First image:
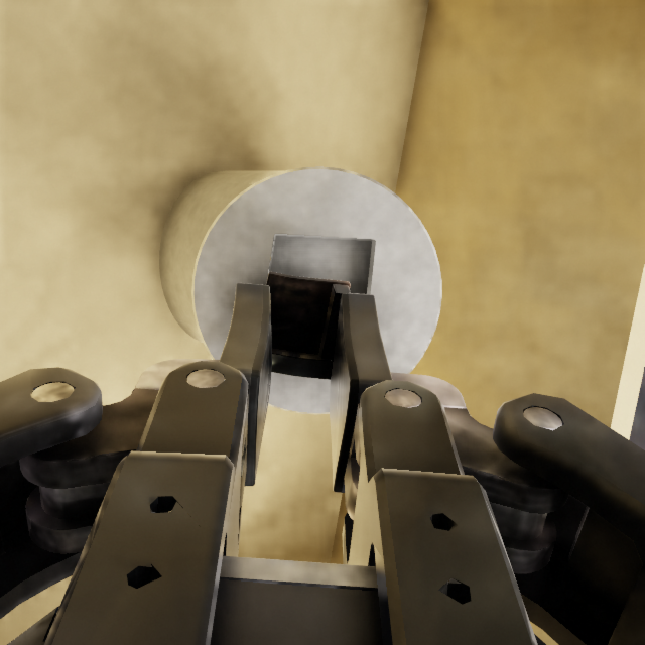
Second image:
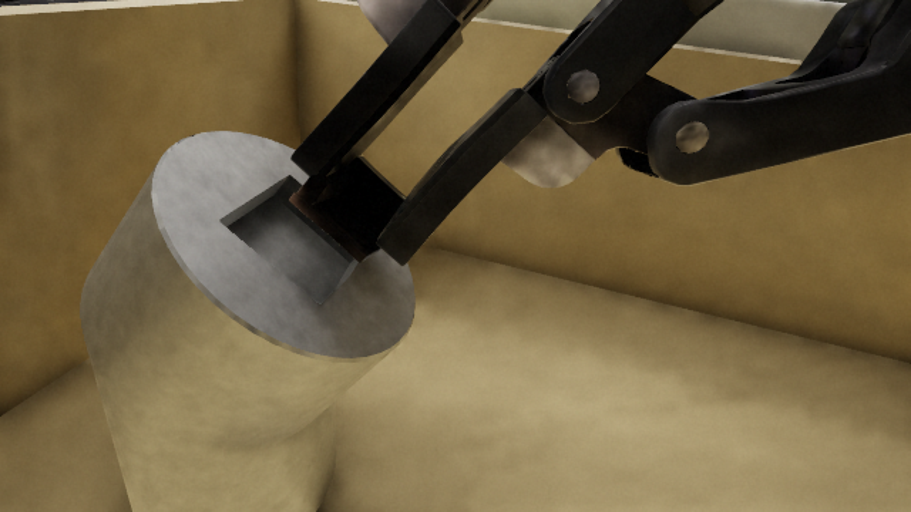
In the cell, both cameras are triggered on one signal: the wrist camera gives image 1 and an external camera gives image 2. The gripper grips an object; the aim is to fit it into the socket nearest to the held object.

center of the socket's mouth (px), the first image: [318, 295]
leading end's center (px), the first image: [299, 320]
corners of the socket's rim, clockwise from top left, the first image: [270, 231], [376, 239], [364, 357], [261, 350]
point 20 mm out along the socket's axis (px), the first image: [322, 311]
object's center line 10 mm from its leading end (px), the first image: [300, 340]
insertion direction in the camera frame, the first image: [-0.04, -0.19, 0.98]
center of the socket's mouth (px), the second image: [305, 235]
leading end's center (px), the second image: [342, 223]
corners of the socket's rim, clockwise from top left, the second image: [218, 220], [290, 173], [372, 247], [322, 309]
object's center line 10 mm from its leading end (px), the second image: [375, 186]
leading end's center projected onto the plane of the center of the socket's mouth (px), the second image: [329, 238]
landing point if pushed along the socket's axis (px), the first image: [299, 316]

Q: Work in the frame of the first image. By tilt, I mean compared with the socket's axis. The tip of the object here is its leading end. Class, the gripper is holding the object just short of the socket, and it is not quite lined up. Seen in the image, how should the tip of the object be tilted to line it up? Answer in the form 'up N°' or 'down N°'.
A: down 12°

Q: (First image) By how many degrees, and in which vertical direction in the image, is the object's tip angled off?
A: 12° up

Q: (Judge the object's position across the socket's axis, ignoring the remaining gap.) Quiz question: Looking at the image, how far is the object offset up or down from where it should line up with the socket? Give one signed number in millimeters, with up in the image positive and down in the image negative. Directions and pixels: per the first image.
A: -4.7 mm

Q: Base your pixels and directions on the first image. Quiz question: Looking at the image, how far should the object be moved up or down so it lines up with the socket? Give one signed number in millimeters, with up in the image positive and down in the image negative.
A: +4.7 mm

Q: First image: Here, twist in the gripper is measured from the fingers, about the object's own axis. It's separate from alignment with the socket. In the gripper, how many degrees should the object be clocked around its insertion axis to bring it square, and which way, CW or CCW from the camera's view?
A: 5° CCW

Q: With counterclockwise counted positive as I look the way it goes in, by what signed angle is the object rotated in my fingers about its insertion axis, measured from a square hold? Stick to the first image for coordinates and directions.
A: -5°

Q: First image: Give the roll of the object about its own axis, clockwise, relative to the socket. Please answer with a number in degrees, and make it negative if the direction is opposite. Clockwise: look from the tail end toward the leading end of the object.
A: +5

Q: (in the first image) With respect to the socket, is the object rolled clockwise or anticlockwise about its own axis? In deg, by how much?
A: 5° clockwise

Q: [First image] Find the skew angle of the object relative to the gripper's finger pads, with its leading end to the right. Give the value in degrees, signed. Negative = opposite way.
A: -2
